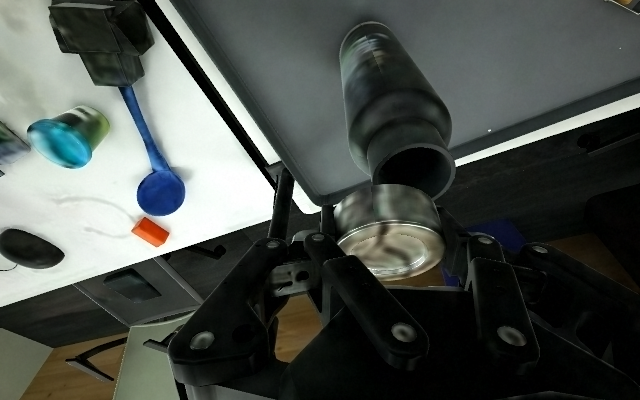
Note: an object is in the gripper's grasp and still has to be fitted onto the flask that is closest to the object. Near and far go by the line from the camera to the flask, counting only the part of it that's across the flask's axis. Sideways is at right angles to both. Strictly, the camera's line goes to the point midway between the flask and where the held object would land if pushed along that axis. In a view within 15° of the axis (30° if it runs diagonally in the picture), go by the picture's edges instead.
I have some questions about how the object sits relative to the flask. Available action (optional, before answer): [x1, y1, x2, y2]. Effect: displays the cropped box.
[250, 100, 480, 330]
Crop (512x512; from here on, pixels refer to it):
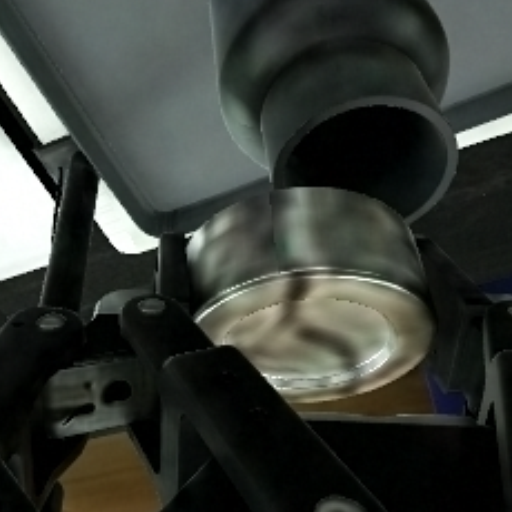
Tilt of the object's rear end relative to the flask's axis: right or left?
Left
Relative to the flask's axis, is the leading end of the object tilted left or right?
Right
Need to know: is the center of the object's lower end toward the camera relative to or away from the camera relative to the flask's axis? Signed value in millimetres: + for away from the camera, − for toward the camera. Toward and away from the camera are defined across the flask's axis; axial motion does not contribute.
+2
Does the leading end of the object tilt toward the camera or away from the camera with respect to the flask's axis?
Toward
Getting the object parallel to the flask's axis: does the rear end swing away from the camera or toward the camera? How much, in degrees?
Toward, 6°
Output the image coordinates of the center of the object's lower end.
(295, 265)
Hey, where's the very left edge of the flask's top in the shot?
(273, 200)
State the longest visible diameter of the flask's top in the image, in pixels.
193 px
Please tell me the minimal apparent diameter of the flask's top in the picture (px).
140 px
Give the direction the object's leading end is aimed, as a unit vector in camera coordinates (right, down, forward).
[0.03, -0.75, 0.66]
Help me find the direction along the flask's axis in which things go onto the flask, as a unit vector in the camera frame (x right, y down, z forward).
[0.02, -0.66, 0.75]
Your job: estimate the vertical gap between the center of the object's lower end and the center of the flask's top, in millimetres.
24 mm
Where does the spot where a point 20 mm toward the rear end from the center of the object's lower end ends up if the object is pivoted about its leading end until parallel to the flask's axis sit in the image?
(308, 328)
